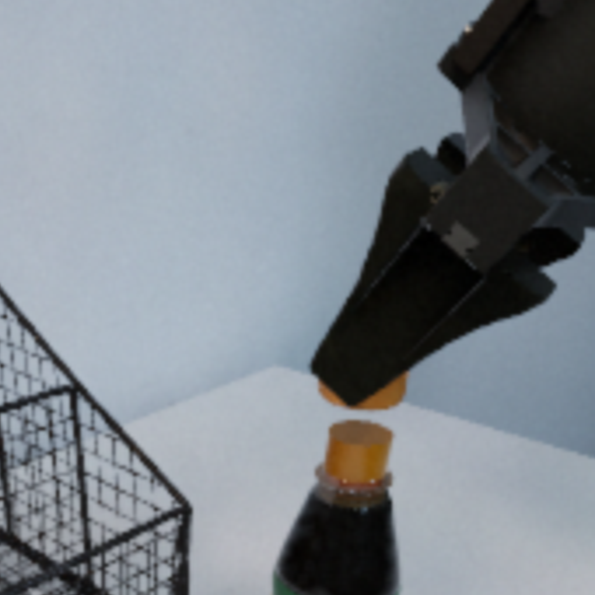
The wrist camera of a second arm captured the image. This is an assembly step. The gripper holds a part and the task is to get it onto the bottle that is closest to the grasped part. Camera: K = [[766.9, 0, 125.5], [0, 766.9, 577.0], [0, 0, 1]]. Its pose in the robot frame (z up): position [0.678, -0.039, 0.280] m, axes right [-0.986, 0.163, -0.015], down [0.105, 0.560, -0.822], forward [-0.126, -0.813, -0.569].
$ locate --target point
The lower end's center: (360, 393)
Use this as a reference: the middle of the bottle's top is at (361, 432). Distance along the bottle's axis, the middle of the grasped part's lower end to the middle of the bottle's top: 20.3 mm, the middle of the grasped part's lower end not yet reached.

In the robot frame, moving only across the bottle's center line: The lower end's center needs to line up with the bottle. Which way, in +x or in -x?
-x

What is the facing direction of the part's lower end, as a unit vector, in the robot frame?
[0.00, -0.05, -1.00]

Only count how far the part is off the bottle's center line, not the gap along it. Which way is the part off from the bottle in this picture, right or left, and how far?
Left, 2.8 mm

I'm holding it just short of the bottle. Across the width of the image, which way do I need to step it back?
To the right.

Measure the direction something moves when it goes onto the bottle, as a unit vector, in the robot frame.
[0.00, 0.00, -1.00]

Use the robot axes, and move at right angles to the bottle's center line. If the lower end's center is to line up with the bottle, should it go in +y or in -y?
-y

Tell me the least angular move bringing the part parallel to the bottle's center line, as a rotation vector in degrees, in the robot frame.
[3, 0, 0]

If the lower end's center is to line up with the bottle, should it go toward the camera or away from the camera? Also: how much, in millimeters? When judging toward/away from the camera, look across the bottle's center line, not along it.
Can't tell exactly from this view: somewhere between 5.0 mm away and 19.0 mm away. A closer look or another angle would help.
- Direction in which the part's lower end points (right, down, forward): [0.00, 0.79, 0.61]
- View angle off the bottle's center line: 67 deg
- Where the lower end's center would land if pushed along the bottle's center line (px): (351, 443)
